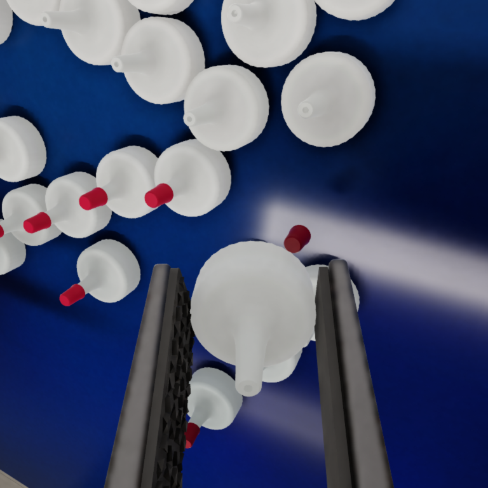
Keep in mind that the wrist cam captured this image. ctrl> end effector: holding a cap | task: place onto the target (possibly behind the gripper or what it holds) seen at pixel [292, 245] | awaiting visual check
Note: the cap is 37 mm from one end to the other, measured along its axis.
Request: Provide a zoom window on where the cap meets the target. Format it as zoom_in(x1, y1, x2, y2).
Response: zoom_in(150, 230, 330, 410)
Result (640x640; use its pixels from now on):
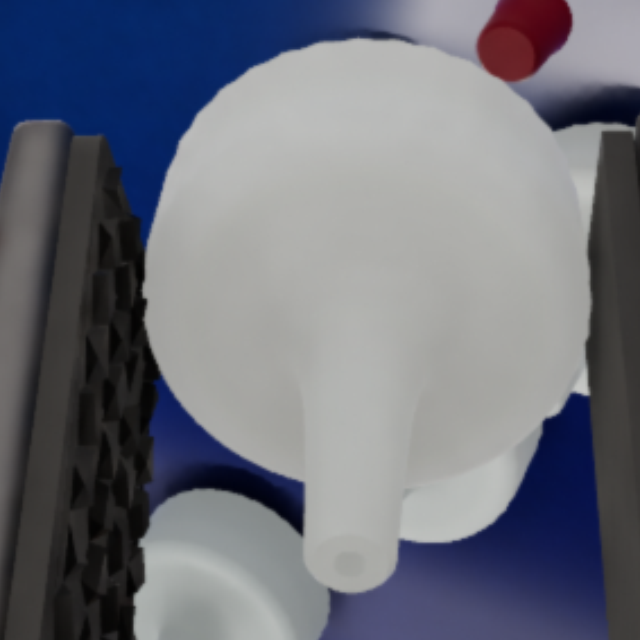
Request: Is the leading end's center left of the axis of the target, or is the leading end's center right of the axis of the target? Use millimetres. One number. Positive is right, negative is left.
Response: -0.3
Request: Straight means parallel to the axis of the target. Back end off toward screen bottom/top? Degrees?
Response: Toward screen bottom, 2°
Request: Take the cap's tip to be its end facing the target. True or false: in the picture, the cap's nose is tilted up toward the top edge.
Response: True
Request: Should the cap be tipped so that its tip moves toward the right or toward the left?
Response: Its tip should move toward the right.
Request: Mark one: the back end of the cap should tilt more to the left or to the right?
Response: left
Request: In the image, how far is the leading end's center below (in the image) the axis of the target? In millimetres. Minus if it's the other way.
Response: -0.3
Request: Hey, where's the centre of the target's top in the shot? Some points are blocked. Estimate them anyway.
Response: (506, 54)
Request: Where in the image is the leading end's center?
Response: (369, 223)
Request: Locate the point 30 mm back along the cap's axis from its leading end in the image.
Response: (354, 478)
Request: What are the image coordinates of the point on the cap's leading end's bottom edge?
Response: (368, 391)
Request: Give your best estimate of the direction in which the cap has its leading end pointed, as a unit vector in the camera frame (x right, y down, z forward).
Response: [0.05, -0.43, 0.90]
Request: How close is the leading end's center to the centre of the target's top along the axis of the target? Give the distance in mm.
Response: 36.5 mm
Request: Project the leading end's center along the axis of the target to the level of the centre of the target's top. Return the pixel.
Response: (503, 51)
